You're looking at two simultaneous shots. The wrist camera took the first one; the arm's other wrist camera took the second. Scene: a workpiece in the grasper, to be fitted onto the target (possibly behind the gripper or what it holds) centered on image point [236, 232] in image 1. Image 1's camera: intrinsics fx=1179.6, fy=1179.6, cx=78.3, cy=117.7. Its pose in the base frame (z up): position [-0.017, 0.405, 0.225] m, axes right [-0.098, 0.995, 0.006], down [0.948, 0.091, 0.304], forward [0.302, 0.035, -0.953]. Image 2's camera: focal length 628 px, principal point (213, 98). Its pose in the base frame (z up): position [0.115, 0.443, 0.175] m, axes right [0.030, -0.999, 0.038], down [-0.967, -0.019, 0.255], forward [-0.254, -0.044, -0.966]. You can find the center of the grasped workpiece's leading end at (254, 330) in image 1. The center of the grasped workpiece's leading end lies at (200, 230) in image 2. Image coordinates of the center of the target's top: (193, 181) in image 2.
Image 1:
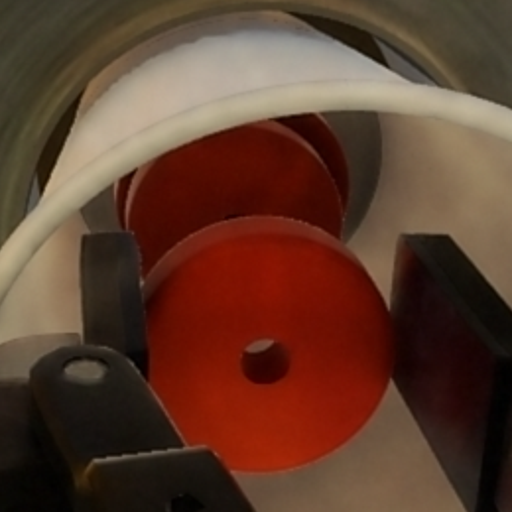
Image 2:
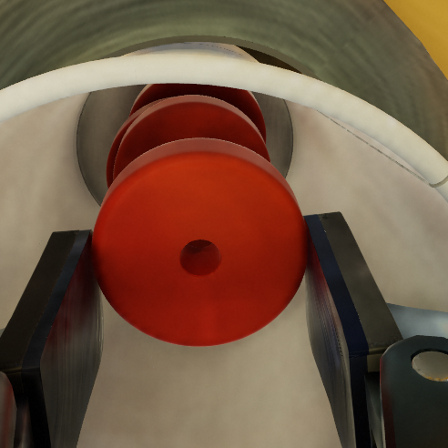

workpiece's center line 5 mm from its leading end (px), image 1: (259, 346)
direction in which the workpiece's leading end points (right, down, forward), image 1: [-0.02, -0.28, 0.96]
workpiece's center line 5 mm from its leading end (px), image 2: (200, 243)
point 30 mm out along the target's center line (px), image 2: (194, 244)
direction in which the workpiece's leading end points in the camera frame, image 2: [-0.03, -0.28, 0.96]
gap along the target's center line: 29.9 mm
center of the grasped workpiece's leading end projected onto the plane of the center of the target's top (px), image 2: (197, 170)
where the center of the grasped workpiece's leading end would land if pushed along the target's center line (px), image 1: (228, 246)

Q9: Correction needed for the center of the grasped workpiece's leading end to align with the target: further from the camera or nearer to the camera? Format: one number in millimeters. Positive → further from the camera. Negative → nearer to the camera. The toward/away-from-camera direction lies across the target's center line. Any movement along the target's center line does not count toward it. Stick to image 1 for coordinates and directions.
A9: -2.1

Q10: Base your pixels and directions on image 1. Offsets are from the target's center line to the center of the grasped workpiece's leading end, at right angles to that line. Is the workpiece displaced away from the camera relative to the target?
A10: Yes

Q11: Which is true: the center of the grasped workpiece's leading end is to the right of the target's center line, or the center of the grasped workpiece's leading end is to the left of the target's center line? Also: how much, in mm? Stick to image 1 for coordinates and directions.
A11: 2.1 mm left

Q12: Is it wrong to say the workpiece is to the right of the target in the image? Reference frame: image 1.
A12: Yes
